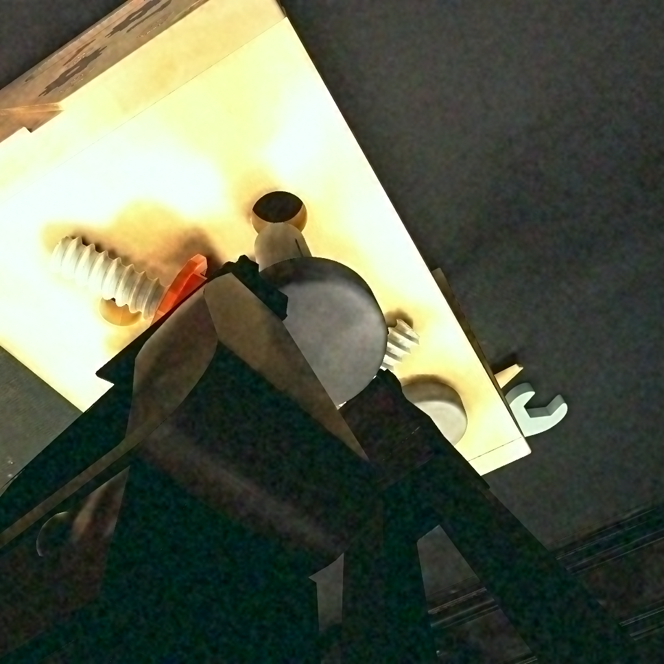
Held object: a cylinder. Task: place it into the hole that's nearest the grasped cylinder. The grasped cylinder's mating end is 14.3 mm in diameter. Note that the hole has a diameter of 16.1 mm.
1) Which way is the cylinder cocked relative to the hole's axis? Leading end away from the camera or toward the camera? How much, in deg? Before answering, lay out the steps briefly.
If it were straight, the cylinder would be seen about 31° from end-on
It's seen about 23° from end-on
Its tail end leans 31 - 23 = 8° toward the camera, so its leading end points away from the camera
Answer: Away, 8°
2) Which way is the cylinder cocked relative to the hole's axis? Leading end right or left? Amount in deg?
Left, 4°
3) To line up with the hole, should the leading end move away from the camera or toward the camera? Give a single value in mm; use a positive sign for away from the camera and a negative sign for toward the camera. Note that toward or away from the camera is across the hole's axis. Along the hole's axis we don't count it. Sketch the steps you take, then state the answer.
Leading end at (279,246), hole at (279,217)
Gap along the axis ≈ 13.2 mm
Pushed straight in, it lands at (276,223)
Its miss has a component of 5.6 px away from the camera
Scale that way ≈ 3.11 px/mm
Offset = 5.6 / 3.11 = 1.8 mm
Answer: -1.8
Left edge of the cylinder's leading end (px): (254,250)
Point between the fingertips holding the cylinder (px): (309,332)
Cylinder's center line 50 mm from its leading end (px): (307,338)
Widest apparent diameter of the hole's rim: 57 px
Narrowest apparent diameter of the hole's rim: 50 px
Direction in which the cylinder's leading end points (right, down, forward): [-0.18, -0.49, 0.85]
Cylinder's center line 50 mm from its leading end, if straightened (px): (296,366)
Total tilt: 8°
